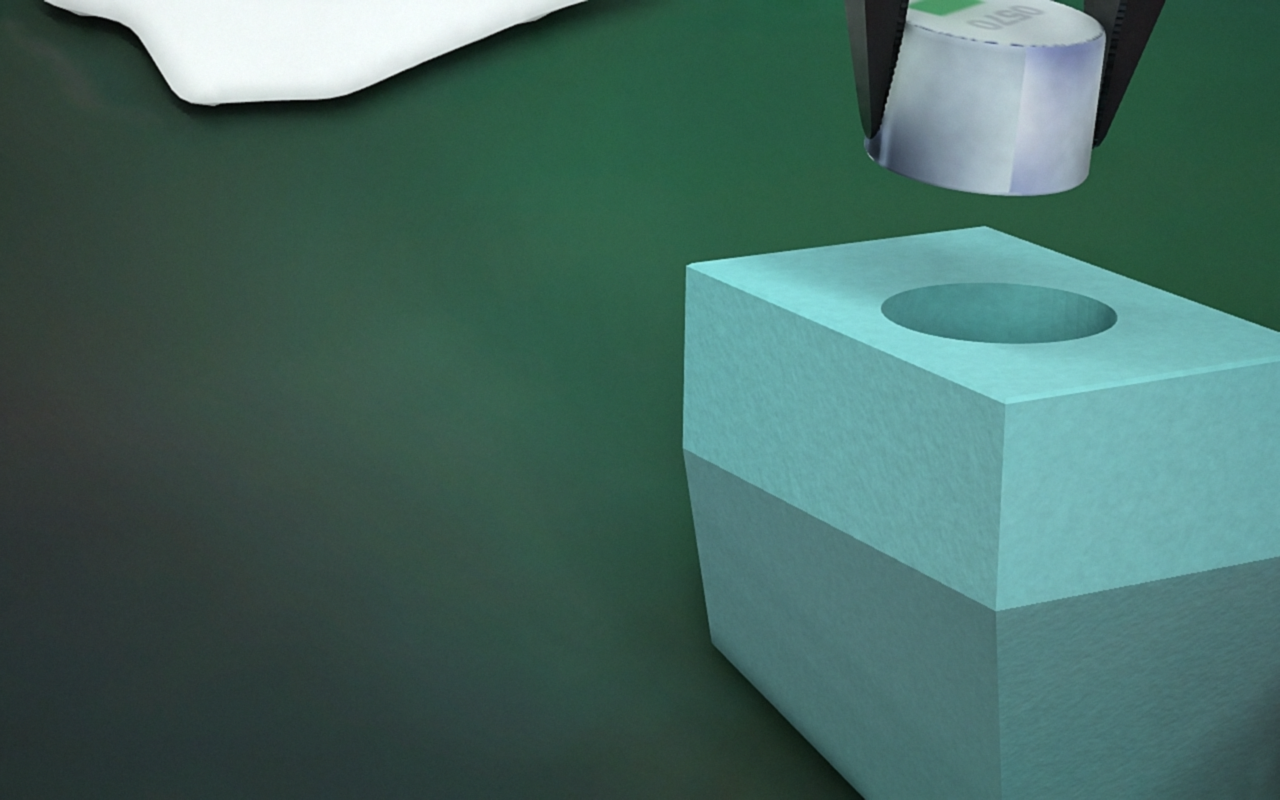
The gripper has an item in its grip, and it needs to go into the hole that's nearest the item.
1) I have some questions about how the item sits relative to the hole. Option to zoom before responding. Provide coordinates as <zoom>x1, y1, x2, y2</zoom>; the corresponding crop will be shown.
<zoom>720, 0, 1230, 510</zoom>
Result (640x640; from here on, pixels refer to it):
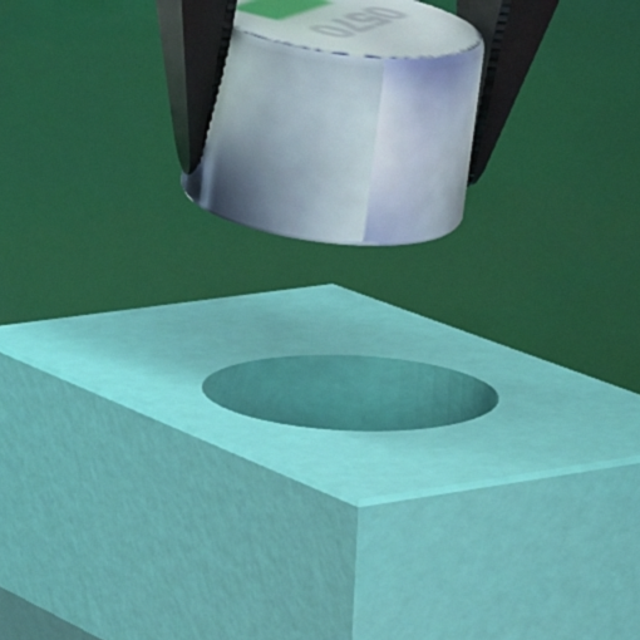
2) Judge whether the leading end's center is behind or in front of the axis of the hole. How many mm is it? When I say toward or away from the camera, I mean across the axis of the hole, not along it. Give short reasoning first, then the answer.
Leading end at [320, 202], hole at [350, 391]
Gap along the axis ≈ 24.3 mm
Pushed straight in, it lands at [311, 408]
Its miss has a component of 18.5 px toward the viewer
Scale that way ≈ 2.21 px/mm
Offset = 18.5 / 2.21 = 8.4 mm
=> 8.4 mm in front
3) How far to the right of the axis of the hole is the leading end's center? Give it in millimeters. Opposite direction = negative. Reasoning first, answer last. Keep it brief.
Leading end at [320, 202], hole at [350, 391]
Gap along the axis ≈ 24.3 mm
Pushed straight in, it lands at [311, 408]
Its miss has a component of 37.4 px to the left
Scale that way ≈ 8.64 px/mm
Offset = 37.4 / 8.64 = 4.3 mm
=> -4.3
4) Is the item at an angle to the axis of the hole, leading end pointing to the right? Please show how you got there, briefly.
Leading end at [320, 202]
20 mm back along its center line: [345, 31]
If it were straight, that would be at [328, 27]
The difference has a component of 16.9 px to the right
At about 8.95 px/mm, that's 16.9 / 8.95 = 1.9 mm
Its tail end leans asin(1.9 / 20) = 5° that way, so its leading end points to the left
=> No
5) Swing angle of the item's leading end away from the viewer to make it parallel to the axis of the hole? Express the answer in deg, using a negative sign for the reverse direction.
-4
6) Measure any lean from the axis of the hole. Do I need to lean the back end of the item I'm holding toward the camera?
No.
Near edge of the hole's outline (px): [349, 430]
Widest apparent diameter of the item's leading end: 284 px
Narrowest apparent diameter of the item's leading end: 79 px
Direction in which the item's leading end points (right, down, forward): [-0.10, 0.93, 0.36]
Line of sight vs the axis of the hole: 75 degrees
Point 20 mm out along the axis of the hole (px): [357, 224]
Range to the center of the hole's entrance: 49.8 cm
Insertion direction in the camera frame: [-0.01, 0.96, 0.28]
